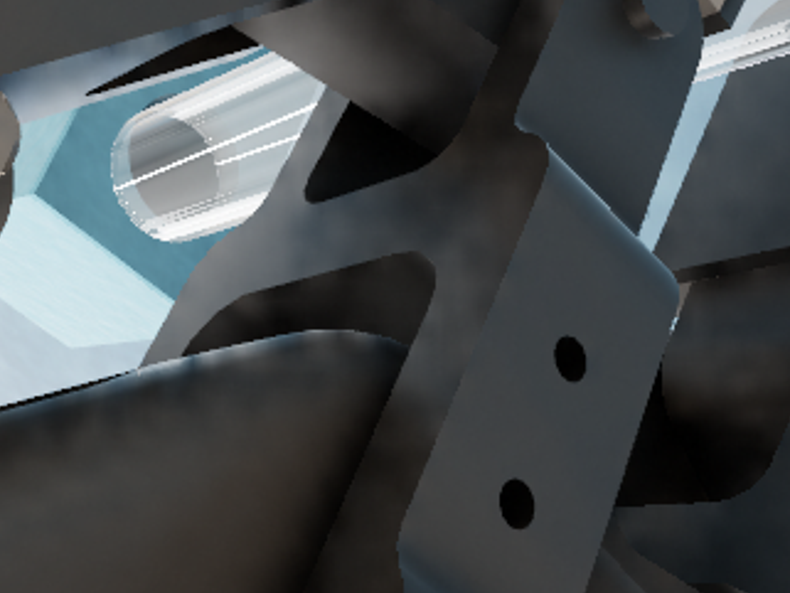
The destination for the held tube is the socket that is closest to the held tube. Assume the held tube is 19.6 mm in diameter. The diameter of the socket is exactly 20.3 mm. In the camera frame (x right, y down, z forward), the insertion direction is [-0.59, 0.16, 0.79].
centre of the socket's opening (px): (185, 160)
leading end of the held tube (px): (167, 175)
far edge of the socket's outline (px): (235, 147)
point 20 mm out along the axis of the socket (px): (274, 137)
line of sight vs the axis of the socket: 38.7 degrees
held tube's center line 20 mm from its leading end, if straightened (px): (257, 152)
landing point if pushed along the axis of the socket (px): (159, 177)
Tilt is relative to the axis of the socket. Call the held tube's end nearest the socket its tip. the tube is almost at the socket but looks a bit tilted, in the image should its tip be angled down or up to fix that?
its tip should be angled up.
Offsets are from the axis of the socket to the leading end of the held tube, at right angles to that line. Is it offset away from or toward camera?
Toward
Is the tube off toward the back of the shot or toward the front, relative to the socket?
Toward the front
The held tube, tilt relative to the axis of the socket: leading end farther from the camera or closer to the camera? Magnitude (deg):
farther, 1.6 degrees
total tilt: 4.3 degrees
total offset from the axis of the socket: 5.6 mm
